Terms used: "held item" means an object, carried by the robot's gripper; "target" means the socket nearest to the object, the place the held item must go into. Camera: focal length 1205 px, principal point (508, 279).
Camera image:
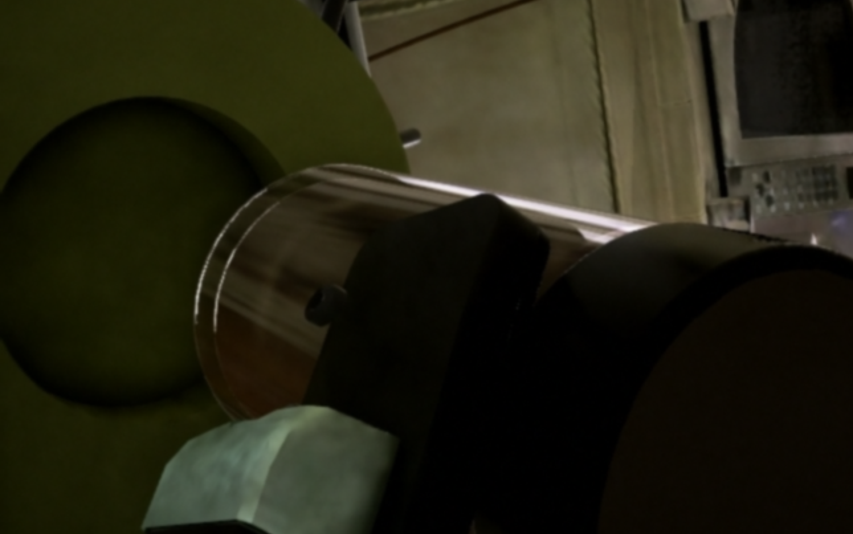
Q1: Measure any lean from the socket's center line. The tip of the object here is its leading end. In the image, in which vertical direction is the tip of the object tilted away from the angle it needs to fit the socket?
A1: Up
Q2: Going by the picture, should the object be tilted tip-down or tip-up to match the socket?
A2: tip-down
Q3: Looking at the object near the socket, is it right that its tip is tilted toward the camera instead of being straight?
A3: No
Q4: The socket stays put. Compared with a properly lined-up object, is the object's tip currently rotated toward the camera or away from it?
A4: The tip is rotated 2° away from the camera.
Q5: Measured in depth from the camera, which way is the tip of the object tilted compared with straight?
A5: Away from the camera
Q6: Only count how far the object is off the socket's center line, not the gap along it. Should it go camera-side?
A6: Yes.
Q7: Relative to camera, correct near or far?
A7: Near
